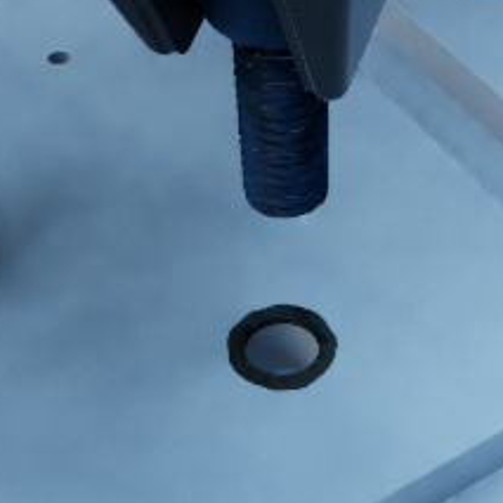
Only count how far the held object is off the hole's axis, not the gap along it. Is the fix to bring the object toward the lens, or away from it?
Away from the lens, 6.5 mm.
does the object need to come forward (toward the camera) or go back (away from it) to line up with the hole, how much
back, 6.5 mm
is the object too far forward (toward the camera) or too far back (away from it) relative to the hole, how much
too far forward, 6.5 mm
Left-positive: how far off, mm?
-0.9 mm
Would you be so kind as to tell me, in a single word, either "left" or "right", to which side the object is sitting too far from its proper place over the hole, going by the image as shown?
right
